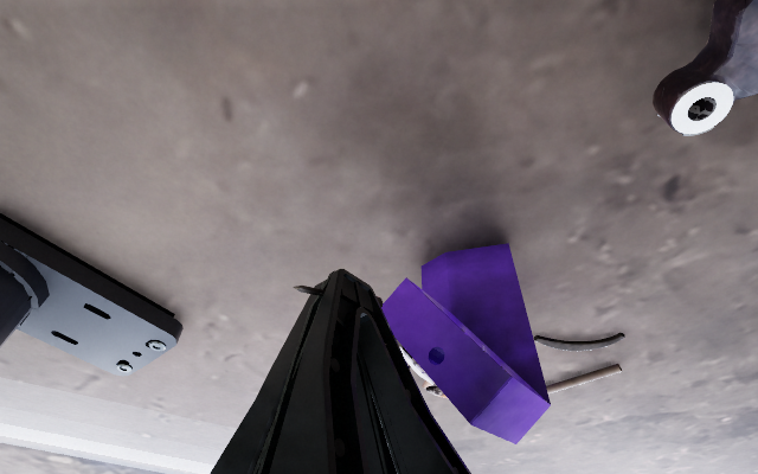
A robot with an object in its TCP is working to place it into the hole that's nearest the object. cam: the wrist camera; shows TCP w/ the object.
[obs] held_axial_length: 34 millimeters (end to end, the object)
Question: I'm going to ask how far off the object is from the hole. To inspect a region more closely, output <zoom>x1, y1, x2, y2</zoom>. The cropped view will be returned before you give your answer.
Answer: <zoom>260, 230, 460, 430</zoom>
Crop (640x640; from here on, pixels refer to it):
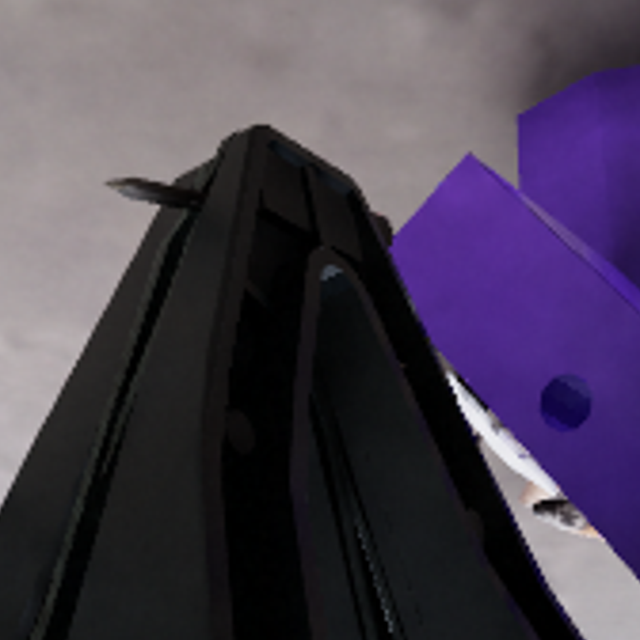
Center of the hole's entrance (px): (565, 402)
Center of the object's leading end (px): (373, 236)
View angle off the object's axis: 34 deg
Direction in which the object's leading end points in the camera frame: [0.55, 0.23, 0.81]
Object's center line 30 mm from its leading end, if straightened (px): (147, 88)
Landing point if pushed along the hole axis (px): (537, 343)
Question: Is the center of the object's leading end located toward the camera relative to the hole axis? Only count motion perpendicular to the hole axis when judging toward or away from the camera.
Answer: No
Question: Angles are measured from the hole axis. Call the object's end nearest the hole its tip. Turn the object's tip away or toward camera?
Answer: toward
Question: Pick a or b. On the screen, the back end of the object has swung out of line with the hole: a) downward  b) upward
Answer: a
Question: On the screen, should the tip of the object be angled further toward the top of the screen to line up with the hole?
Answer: No
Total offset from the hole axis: 7.3 mm
